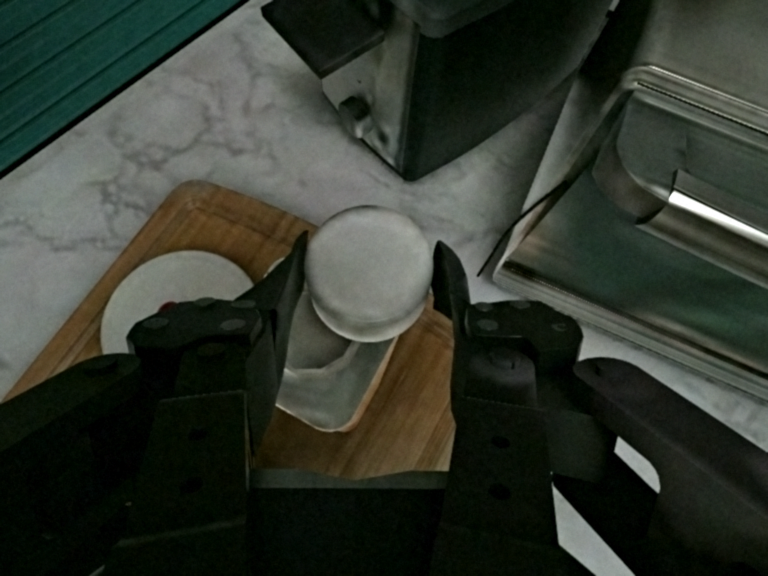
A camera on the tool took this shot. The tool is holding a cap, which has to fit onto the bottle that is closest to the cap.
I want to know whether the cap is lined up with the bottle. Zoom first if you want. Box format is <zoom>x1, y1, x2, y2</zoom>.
<zoom>180, 90, 580, 490</zoom>
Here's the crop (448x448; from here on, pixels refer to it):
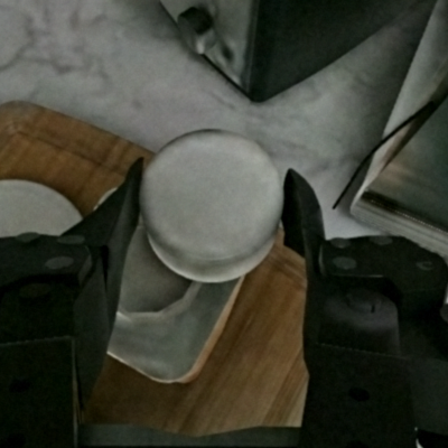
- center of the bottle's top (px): (144, 260)
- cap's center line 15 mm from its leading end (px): (212, 201)
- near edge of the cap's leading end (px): (223, 282)
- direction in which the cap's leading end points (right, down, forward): [-0.03, 0.31, 0.95]
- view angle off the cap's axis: 19°
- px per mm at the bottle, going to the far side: 3.1
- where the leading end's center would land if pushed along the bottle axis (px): (212, 221)
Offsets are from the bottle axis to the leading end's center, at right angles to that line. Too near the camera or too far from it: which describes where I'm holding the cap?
Too far from it.
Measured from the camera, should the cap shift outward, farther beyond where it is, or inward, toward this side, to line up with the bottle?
Inward
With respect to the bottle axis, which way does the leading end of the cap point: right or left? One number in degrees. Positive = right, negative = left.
1
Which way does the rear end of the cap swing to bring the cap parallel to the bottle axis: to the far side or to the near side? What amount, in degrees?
0°
